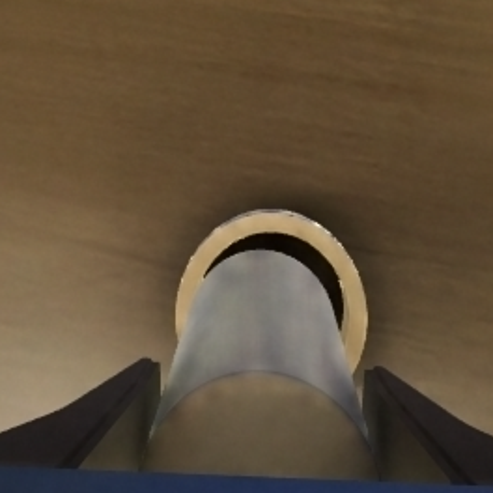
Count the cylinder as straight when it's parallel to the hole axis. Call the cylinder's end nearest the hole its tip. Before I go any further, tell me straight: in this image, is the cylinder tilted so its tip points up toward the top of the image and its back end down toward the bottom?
Yes
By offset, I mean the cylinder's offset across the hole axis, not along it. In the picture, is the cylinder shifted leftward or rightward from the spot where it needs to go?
It's shifted leftward.
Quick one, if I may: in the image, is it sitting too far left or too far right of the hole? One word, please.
left
